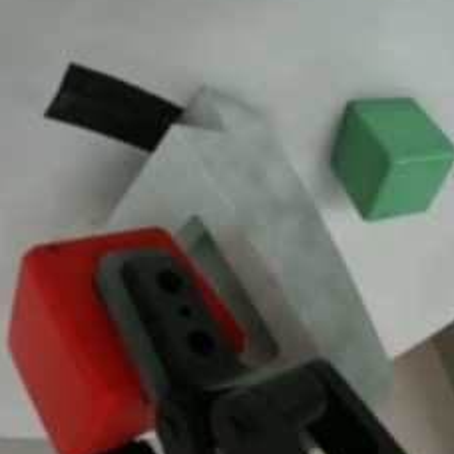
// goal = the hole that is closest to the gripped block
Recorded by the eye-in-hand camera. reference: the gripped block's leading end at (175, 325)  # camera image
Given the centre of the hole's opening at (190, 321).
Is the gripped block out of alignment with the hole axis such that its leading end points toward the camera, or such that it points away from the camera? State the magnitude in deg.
toward, 5°
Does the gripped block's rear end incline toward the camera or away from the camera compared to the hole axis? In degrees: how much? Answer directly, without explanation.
away, 5°
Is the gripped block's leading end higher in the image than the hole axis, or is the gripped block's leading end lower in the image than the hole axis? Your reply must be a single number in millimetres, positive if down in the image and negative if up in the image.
-0.1
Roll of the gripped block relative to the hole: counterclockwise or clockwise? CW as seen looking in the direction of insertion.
counterclockwise
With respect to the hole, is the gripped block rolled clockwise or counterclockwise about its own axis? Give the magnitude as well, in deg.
counterclockwise, 8°
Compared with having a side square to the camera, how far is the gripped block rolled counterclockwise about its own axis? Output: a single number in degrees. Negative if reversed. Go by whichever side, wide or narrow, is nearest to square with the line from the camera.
25
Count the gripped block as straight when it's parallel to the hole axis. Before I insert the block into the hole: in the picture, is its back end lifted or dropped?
Dropped
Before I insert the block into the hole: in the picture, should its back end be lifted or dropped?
Lifted
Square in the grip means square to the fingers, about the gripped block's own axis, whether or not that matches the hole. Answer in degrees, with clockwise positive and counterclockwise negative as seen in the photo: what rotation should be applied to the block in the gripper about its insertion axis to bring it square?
+7°
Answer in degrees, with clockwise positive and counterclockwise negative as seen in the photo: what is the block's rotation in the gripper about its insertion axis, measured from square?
-7°
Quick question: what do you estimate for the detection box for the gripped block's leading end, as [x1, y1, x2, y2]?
[120, 222, 255, 415]
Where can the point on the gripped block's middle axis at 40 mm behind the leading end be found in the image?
(65, 360)
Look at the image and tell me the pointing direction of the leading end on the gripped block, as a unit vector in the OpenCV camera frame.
[0.81, -0.16, 0.57]
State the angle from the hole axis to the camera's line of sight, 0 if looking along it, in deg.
46°
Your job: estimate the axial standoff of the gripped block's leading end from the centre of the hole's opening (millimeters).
7.0 mm
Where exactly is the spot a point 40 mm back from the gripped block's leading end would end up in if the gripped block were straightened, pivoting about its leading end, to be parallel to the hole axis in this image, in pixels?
(69, 353)
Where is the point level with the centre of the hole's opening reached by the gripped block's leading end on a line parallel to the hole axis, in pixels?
(190, 321)
